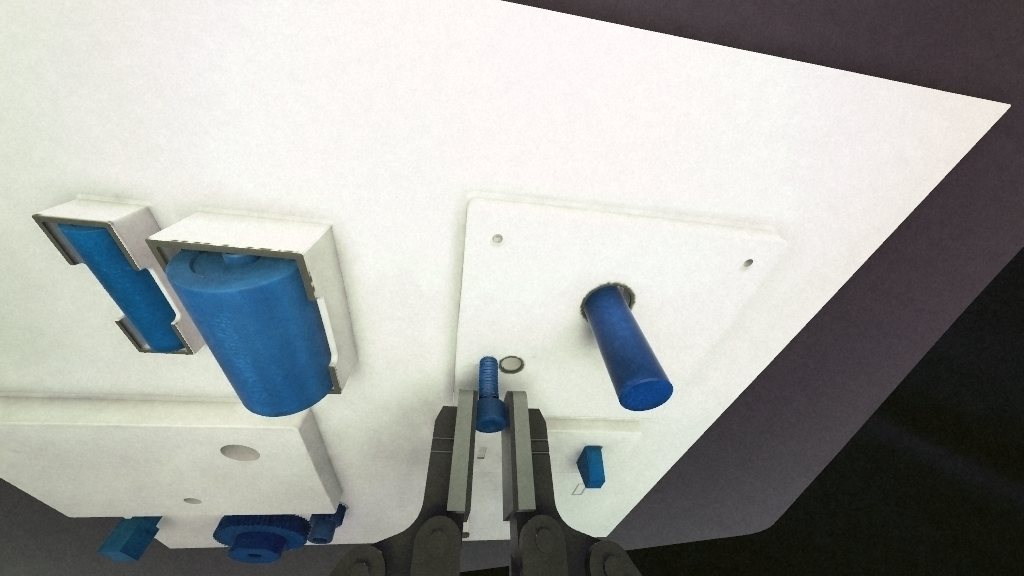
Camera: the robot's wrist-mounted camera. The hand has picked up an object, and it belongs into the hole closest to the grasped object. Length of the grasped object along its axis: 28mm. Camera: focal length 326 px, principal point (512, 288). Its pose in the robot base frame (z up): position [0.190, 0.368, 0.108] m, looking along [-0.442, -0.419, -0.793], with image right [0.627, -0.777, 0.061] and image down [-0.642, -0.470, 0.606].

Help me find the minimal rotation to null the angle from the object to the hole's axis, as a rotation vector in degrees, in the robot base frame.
[-3, 3, 0]

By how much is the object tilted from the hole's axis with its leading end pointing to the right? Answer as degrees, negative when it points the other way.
0

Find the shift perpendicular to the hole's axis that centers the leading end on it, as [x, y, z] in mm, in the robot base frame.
[3.2, -9.8, 0.0]

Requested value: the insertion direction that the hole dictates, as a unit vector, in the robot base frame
[0.00, 0.00, -1.00]

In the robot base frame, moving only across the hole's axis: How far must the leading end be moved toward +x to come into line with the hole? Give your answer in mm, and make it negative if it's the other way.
3

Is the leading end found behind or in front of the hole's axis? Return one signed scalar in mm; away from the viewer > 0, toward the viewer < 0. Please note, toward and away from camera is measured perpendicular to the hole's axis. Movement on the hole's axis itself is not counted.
-4

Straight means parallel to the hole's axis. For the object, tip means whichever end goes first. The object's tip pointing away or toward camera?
toward

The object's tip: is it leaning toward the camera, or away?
toward
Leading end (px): (488, 362)
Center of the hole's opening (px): (511, 365)
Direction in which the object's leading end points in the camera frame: [-0.07, -0.65, 0.75]
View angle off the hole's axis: 51 degrees
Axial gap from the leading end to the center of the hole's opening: 1 mm
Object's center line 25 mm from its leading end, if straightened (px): (489, 415)
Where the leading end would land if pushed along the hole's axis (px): (488, 360)
